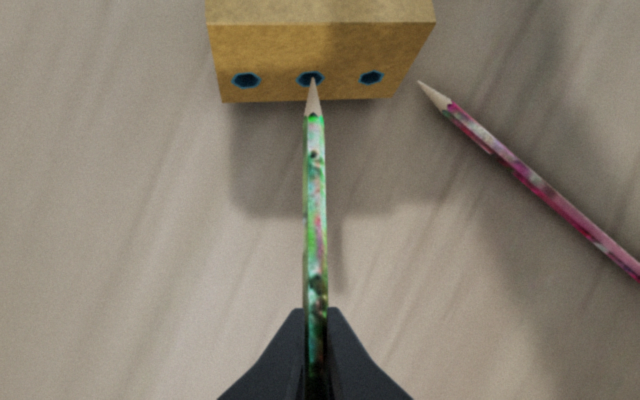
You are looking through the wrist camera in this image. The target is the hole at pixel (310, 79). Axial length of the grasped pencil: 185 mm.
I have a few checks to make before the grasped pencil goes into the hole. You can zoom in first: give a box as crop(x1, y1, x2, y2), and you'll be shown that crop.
crop(230, 0, 400, 170)
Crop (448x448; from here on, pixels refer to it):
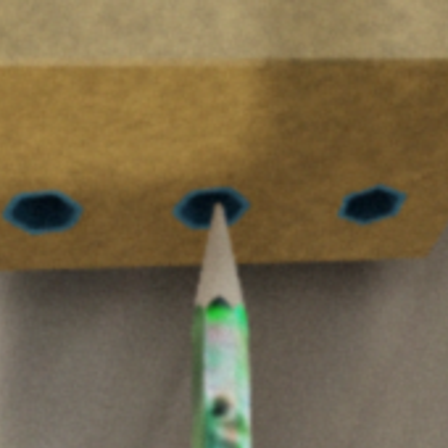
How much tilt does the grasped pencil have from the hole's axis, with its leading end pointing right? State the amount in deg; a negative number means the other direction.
4.8
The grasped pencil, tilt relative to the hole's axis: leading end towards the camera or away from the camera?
away
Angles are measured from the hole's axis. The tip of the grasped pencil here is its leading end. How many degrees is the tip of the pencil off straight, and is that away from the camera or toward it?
8.8°, away from the camera
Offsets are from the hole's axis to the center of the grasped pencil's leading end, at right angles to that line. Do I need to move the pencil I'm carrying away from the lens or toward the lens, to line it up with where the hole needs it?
I need to move it away from the lens.
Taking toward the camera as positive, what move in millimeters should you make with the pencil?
-9.2 mm
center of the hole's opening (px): (211, 209)
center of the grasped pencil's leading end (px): (218, 205)
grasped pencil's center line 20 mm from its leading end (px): (219, 323)
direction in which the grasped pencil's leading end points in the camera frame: [-0.02, -0.92, 0.40]
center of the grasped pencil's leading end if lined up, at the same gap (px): (215, 239)
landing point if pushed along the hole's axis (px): (214, 173)
